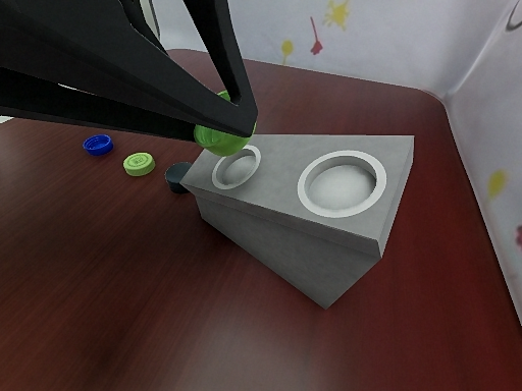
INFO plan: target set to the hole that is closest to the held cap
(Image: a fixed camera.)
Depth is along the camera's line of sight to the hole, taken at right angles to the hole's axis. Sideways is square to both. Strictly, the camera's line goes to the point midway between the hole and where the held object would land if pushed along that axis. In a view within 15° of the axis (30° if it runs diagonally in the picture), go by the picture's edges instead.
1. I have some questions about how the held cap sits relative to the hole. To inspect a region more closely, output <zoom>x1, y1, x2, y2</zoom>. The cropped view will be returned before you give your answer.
<zoom>170, 40, 380, 250</zoom>
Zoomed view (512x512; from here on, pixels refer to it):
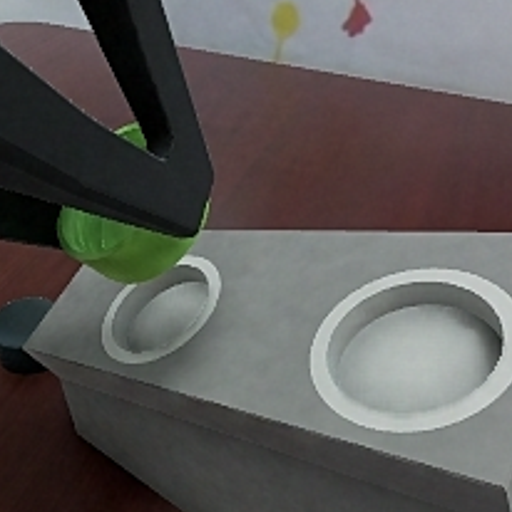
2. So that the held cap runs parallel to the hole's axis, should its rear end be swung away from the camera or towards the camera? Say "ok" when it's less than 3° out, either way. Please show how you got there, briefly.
If it were straight, the held cap would be seen about 63° from end-on
It's seen about 54° from end-on
Its rear end leans 63 - 54 = 9° towards the camera, so its leading end points away from the camera
Answer: away
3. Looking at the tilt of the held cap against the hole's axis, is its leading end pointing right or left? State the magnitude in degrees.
right, 12°
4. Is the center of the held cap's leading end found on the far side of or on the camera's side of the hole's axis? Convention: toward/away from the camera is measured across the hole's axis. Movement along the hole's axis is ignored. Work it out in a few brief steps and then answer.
Leading end at [153, 224], hole at [158, 306]
Gap along the axis ≈ 29.5 mm
Pushed straight in, it lands at [218, 310]
Its miss has a component of 41.4 px towards the camera
Scale that way ≈ 2.27 px/mm
Offset = 41.4 / 2.27 = 18.2 mm
Answer: camera's side
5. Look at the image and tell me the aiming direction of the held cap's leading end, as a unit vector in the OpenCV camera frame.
[0.54, 0.30, 0.78]
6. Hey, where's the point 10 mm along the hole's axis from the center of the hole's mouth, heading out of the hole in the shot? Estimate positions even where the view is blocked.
[137, 282]
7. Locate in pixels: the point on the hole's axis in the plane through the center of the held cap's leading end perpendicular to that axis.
[89, 228]
